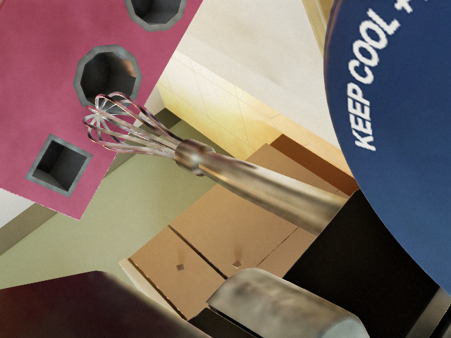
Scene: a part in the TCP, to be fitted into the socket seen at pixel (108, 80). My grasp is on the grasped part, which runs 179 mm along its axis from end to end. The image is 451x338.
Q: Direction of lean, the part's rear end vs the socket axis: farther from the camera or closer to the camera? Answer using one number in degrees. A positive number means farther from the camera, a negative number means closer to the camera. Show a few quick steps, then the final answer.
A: If it were straight, the part would be seen about 22° from end-on
It's seen about 27° from end-on
Its rear end leans 27 - 22 = 5° farther from the camera, so its leading end points closer to the camera
Answer: 5
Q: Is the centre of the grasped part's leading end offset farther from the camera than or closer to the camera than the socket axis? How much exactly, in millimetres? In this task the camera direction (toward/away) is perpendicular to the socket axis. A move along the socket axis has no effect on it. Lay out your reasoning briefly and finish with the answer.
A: Leading end at (98, 114), socket at (108, 80)
Gap along the axis ≈ 15.7 mm
Pushed straight in, it lands at (84, 106)
Its miss has a component of 13.3 px closer to the camera
Scale that way ≈ 2.59 px/mm
Offset = 13.3 / 2.59 = 5.1 mm
Answer: closer, 5.1 mm
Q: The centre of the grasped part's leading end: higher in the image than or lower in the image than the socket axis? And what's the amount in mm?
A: lower, 12.6 mm
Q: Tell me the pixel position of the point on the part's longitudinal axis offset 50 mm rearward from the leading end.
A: (175, 148)
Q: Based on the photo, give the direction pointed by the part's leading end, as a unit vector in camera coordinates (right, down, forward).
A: [-0.61, -0.27, 0.75]
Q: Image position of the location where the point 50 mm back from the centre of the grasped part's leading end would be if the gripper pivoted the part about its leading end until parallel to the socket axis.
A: (162, 145)
